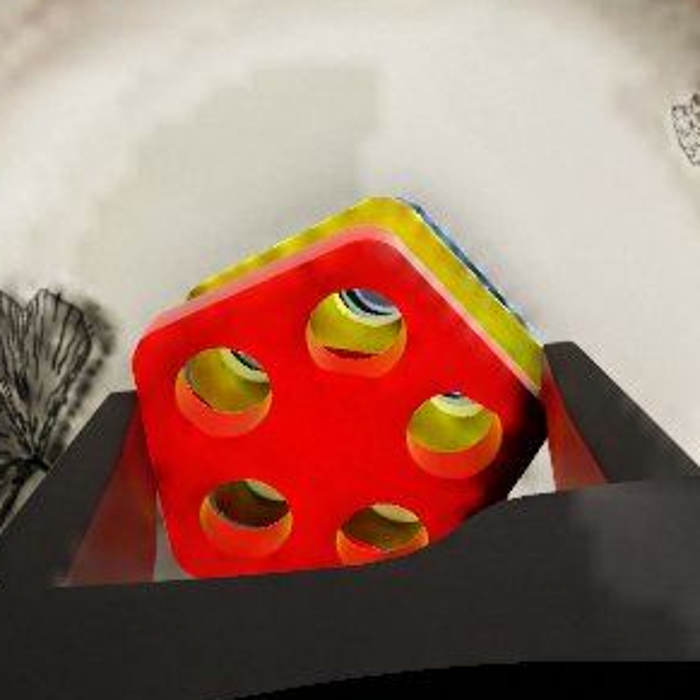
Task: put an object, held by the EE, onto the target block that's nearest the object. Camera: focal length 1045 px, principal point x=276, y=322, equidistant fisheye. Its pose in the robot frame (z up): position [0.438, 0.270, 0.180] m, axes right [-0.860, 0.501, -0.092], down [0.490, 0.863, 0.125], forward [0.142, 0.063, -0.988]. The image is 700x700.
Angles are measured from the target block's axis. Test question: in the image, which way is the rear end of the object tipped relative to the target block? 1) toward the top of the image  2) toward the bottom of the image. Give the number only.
2
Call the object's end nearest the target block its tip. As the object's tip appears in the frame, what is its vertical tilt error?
Tip tilted up
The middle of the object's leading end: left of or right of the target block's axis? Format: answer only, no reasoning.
Left
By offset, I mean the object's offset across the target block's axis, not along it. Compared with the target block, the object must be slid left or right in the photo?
Right
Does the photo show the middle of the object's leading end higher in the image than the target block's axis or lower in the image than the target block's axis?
Lower
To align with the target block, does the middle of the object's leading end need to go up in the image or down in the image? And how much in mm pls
Up, 2 mm
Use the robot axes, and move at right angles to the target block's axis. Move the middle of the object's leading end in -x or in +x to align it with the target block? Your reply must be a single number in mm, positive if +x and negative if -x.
-4
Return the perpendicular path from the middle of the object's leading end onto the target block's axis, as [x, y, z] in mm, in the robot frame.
[-3.8, -0.7, 0.0]
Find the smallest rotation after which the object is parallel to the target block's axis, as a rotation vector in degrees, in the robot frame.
[12, -5, 0]
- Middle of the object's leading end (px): x=333, y=423
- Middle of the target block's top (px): x=356, y=389
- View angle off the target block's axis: 11 deg
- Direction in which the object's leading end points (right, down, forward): [0.06, -0.34, 0.94]
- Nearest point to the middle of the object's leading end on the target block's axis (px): x=354, y=405
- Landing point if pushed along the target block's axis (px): x=336, y=405
